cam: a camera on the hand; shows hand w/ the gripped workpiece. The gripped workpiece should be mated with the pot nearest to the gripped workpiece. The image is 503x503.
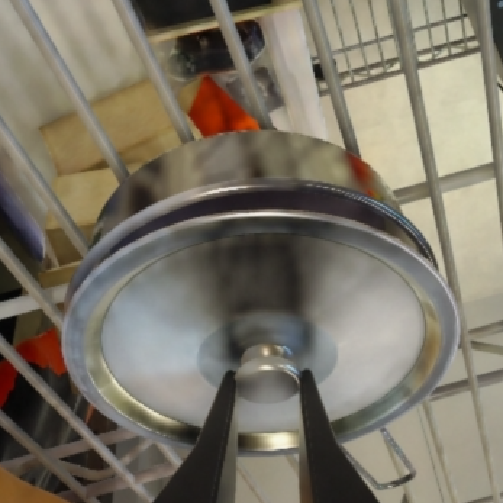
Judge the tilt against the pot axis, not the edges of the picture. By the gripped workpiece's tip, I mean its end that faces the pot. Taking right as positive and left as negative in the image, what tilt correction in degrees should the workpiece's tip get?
-5°
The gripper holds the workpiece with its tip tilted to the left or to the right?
The tip is tilted to the right.
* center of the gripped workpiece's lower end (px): (268, 344)
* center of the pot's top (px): (261, 324)
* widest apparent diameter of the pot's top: 384 px
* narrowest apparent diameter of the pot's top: 241 px
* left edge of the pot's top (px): (66, 351)
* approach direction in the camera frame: [-0.19, -0.67, 0.72]
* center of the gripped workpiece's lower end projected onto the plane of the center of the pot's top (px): (265, 322)
